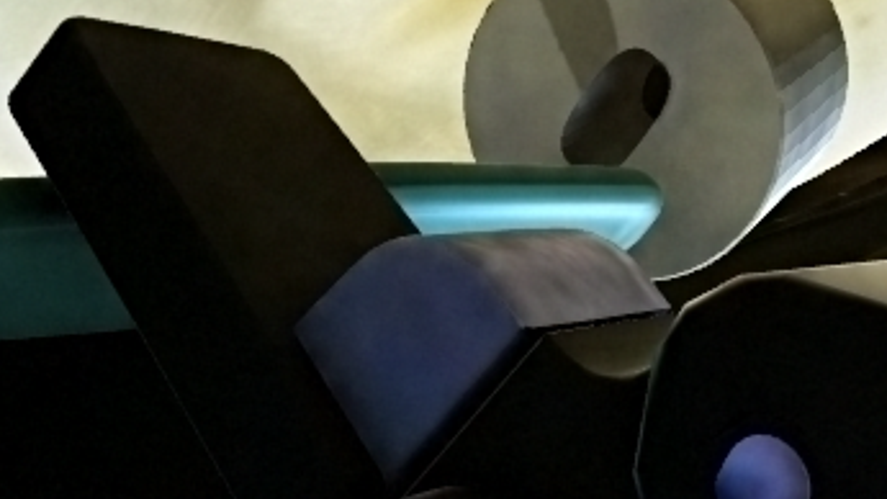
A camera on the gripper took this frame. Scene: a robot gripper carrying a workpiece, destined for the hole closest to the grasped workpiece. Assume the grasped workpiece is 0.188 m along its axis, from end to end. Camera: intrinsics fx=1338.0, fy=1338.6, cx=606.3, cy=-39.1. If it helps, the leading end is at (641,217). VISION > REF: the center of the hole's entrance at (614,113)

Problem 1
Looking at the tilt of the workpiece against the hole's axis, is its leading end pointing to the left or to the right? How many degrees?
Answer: right, 4 degrees
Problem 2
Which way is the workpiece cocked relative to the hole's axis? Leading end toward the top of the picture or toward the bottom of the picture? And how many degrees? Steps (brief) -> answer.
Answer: Leading end at (641,217)
50 mm back along its center line: (426,230)
If it were straight, that would be at (451,367)
The difference has a component of 125.2 px toward the top of the picture
At about 9.9 px/mm, that's 125.2 / 9.9 = 12.6 mm
Its back end leans asin(12.6 / 50) = 15° that way, so its leading end points toward the bottom of the picture
So: down, 15 degrees
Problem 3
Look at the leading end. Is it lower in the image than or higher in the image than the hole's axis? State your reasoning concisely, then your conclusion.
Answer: Leading end at (641,217), hole at (614,113)
Gap along the axis ≈ 2.3 mm
Pushed straight in, it lands at (647,212)
Its miss has a component of 94.4 px toward the bottom of the picture
Scale that way ≈ 7.36 px/mm
Offset = 94.4 / 7.36 = 12.8 mm
So: lower
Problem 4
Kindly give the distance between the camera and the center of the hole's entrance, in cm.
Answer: 17.8 cm
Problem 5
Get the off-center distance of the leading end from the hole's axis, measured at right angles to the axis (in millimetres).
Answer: 13.7 mm
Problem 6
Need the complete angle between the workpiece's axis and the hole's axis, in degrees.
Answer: 15 degrees
